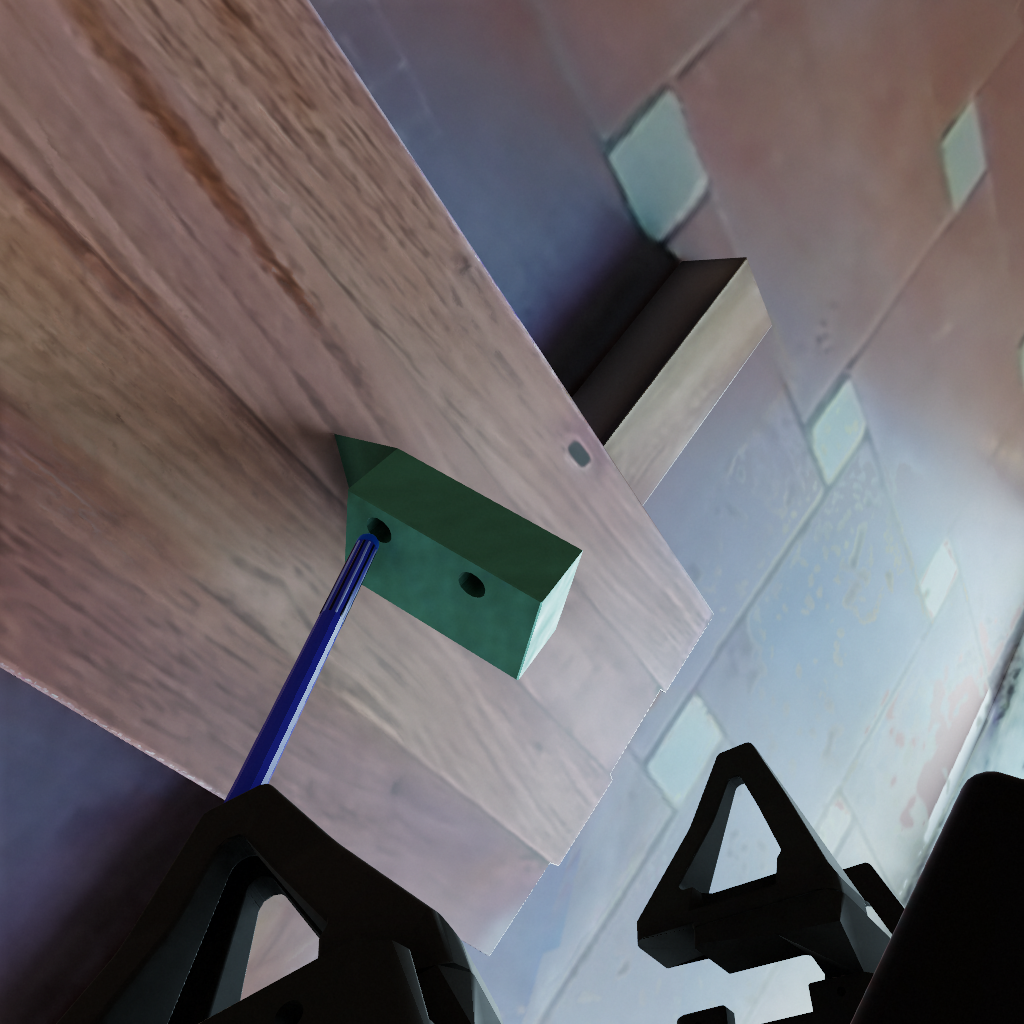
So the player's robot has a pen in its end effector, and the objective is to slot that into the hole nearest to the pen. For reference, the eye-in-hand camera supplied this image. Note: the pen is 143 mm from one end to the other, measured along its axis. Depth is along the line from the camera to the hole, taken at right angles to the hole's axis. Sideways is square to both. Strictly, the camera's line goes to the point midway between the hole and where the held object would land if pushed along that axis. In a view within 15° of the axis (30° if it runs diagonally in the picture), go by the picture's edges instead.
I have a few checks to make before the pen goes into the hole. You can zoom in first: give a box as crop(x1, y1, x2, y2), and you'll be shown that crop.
crop(270, 470, 440, 640)
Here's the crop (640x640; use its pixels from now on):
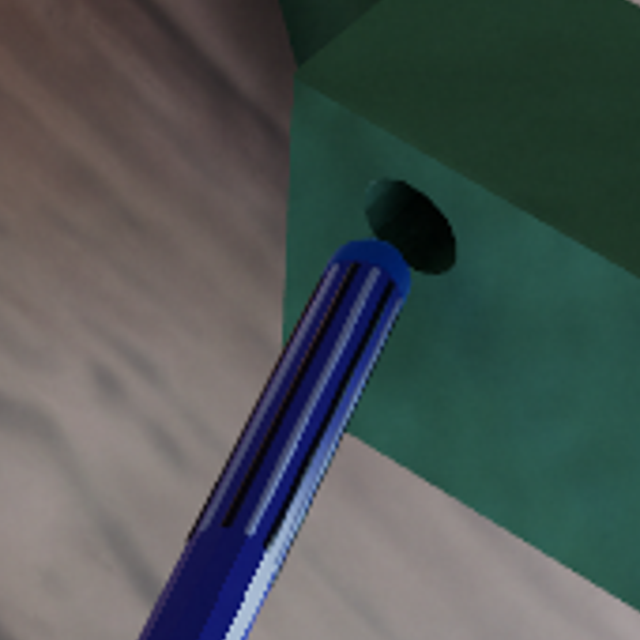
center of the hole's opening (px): [410, 227]
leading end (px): [375, 264]
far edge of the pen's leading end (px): [353, 289]
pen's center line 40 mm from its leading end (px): [216, 591]
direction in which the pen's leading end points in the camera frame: [0.13, -0.54, 0.83]
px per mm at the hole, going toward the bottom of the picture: 12.5
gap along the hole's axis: 3.4 mm
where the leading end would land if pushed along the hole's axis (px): [401, 240]
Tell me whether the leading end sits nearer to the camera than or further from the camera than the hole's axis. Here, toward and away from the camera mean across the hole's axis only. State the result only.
further
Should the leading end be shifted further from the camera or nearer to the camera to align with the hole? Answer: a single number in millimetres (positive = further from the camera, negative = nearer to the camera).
-2.2
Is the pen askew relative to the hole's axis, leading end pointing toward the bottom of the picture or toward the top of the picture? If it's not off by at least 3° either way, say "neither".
up
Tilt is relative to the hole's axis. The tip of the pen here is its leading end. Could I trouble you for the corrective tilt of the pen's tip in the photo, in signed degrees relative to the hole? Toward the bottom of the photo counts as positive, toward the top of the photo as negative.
+13°
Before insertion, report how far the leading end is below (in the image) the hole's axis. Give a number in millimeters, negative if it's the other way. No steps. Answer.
0.3
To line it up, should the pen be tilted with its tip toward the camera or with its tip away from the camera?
Tilt it 19° with its tip toward the camera.
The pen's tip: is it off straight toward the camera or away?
Away, by 19°.
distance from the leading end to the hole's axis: 2.2 mm
